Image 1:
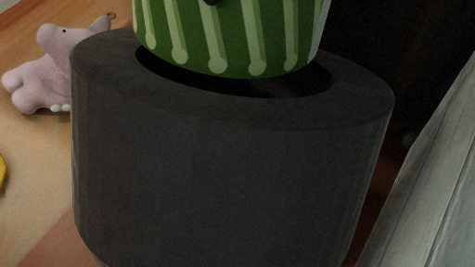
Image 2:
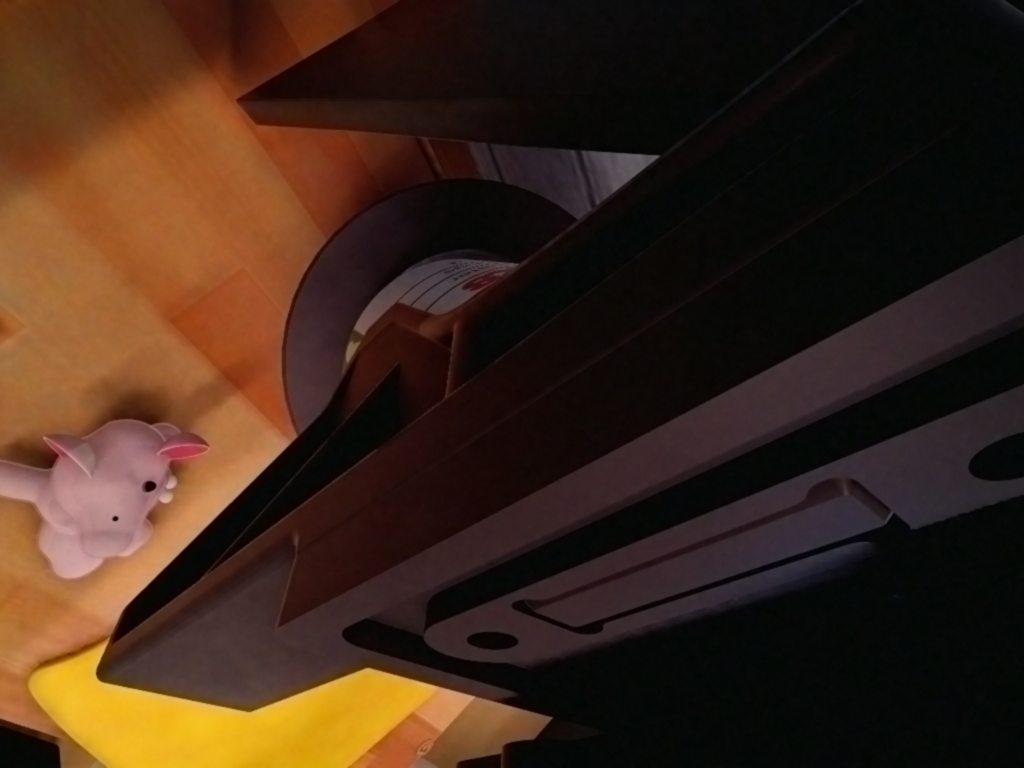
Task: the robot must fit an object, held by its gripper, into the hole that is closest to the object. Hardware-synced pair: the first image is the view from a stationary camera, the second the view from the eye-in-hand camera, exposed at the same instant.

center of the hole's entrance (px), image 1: [236, 61]
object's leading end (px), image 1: [227, 29]
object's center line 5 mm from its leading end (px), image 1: [228, 15]
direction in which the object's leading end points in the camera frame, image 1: [-0.13, 0.77, 0.63]
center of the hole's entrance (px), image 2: [475, 366]
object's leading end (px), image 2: [458, 375]
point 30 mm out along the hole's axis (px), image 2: [496, 375]
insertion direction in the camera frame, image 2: [-0.24, -0.11, 0.96]
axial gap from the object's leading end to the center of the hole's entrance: 10 mm
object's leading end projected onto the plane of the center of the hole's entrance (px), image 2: [453, 372]
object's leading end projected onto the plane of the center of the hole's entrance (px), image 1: [223, 56]
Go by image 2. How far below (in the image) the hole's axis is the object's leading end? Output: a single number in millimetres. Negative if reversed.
2
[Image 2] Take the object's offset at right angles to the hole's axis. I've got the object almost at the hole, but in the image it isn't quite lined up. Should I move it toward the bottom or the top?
top
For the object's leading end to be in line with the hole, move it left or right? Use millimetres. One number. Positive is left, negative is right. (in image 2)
-7
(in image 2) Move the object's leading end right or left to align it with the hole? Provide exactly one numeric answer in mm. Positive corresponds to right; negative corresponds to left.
7
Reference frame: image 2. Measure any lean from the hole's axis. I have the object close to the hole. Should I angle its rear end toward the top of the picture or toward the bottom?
Top
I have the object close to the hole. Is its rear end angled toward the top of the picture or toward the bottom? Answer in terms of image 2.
Bottom
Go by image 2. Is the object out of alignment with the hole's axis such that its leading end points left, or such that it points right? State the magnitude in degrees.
left, 13 deg
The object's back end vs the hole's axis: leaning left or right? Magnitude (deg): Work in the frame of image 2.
right, 13 deg
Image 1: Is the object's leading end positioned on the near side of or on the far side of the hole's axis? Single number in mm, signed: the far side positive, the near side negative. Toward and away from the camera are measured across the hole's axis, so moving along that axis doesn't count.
5
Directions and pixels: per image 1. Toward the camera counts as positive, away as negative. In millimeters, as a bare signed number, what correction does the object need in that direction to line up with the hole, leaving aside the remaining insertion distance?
5
